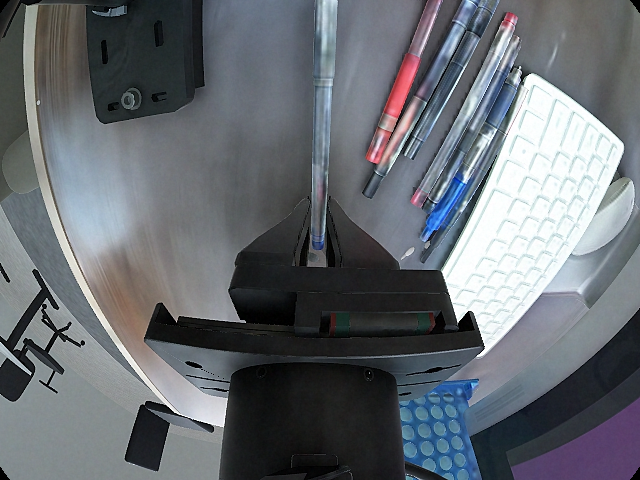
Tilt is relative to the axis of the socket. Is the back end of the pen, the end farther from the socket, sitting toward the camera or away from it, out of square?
Toward the camera
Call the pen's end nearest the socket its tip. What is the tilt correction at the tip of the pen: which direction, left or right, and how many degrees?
Left, 18°
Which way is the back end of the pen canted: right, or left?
It's canted left.
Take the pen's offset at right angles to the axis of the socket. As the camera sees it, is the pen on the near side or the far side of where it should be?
the near side
